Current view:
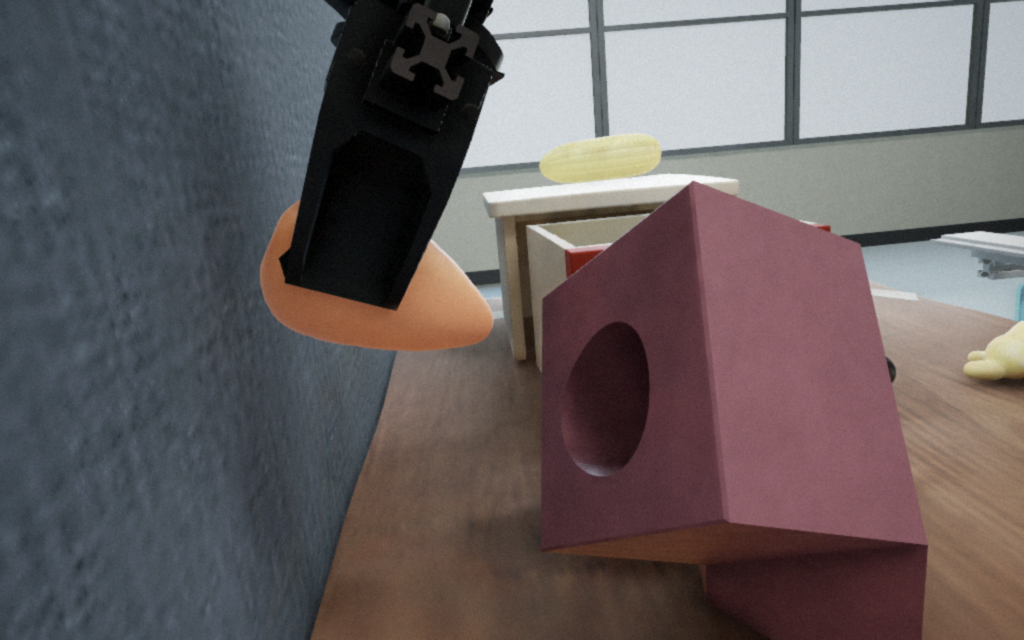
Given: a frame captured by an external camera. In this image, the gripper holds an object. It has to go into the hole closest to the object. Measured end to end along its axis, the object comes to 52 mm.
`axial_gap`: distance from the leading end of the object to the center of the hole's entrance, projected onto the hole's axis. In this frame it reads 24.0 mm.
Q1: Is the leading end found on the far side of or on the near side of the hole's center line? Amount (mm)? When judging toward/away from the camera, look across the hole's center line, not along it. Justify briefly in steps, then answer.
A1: Leading end at x=490, y=328, hole at x=602, y=399
Gap along the axis ≈ 24.0 mm
Pushed straight in, it lands at x=576, y=348
Its miss has a component of 35.5 px to the far side
Scale that way ≈ 2.19 px/mm
Offset = 35.5 / 2.19 = 16.2 mm
So: Far side, 16.2 mm
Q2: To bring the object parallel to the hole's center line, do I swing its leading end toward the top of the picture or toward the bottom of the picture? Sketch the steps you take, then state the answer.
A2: Leading end at x=490, y=328
50 mm back along its center line: x=281, y=246
If it were straight, that would be at x=272, y=278
The difference has a component of 34.9 px toward the top of the picture
At about 4.8 px/mm, that's 34.9 / 4.8 = 7.3 mm
Its tail end leans asin(7.3 / 50) = 8° that way, so its leading end points toward the bottom of the picture
So: Up
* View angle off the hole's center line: 57°
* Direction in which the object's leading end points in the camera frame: [0.86, 0.35, 0.36]
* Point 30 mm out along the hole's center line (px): x=483, y=375
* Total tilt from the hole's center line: 9°
